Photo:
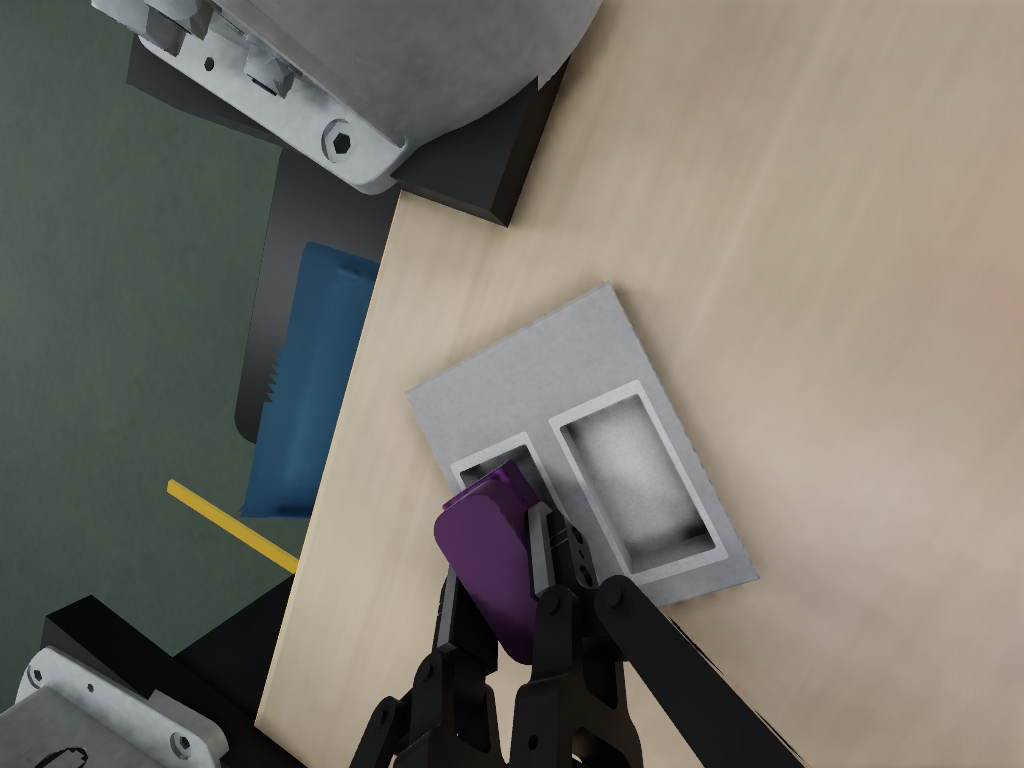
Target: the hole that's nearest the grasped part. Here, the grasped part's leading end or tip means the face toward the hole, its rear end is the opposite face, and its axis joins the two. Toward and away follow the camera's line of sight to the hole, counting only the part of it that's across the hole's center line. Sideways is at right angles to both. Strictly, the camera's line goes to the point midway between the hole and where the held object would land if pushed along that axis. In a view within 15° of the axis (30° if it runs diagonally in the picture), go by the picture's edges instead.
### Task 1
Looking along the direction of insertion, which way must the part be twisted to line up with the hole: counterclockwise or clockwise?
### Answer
clockwise

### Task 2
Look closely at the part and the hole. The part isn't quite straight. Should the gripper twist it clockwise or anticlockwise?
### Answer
clockwise

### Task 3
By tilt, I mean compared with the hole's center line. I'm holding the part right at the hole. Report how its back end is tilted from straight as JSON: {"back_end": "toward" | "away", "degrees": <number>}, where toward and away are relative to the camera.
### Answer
{"back_end": "toward", "degrees": 1.6}

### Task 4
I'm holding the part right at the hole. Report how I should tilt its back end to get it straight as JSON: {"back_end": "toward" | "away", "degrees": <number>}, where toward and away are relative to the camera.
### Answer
{"back_end": "away", "degrees": 1.6}

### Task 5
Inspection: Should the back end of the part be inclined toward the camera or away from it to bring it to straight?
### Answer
The back end should be inclined 1.6° away from the camera.

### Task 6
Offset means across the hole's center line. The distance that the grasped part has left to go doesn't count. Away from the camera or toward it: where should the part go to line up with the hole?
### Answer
Toward it

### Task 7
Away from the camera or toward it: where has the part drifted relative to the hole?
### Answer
Away from it

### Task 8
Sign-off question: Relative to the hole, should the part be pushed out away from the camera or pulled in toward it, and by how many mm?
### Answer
In toward the camera, 3.2 mm

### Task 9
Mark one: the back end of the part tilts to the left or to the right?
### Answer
left

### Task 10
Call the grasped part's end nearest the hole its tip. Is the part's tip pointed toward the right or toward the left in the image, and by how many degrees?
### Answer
Toward the right, 1.6°

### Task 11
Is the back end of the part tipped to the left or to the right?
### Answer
left

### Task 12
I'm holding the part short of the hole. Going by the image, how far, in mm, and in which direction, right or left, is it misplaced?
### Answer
2.5 mm, right

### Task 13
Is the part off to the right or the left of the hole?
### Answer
It's off to the right.
